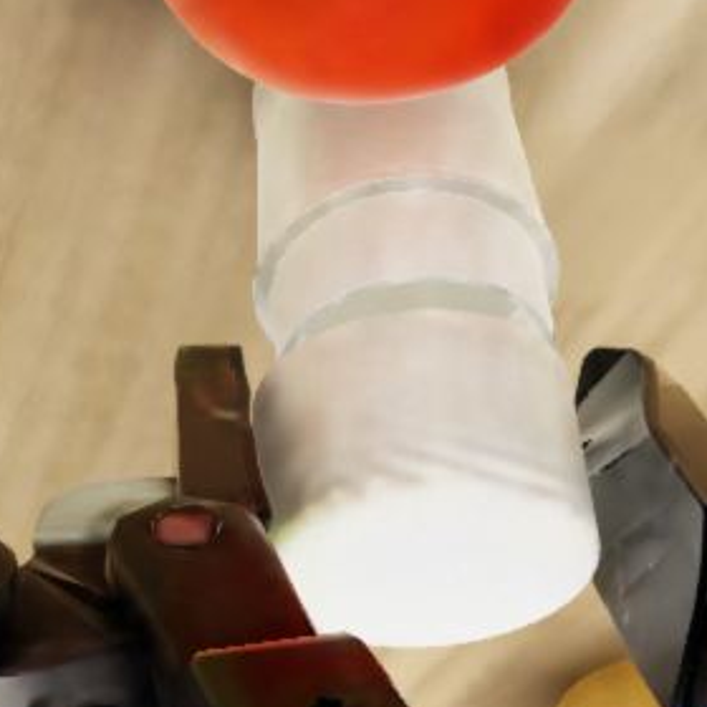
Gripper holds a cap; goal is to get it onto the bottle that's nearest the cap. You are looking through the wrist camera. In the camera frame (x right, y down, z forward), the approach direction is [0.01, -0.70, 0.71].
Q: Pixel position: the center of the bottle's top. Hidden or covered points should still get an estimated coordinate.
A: (416, 374)
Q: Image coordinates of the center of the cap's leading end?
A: (409, 405)
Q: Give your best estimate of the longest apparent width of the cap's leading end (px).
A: 320 px
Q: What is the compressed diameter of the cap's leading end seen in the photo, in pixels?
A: 178 px
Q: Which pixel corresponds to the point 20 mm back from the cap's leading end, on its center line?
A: (432, 579)
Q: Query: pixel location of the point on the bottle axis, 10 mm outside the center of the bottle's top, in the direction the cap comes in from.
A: (425, 449)
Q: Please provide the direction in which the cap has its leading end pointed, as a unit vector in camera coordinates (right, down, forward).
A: [-0.02, -0.77, 0.63]
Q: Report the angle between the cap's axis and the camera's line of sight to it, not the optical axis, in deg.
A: 57 degrees
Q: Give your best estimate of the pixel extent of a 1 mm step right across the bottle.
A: 9.6
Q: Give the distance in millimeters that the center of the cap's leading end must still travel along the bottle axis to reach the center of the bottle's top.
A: 4 mm
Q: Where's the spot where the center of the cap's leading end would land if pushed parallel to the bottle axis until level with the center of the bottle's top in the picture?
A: (406, 378)
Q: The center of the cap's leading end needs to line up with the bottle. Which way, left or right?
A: Right
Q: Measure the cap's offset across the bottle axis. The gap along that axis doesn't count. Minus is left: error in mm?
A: -1 mm
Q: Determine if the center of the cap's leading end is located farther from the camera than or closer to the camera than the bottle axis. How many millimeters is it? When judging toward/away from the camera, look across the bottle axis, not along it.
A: 0 mm
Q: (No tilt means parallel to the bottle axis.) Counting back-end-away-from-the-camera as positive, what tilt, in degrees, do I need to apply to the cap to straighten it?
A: -6 degrees
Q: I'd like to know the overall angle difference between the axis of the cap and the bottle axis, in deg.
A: 6 degrees
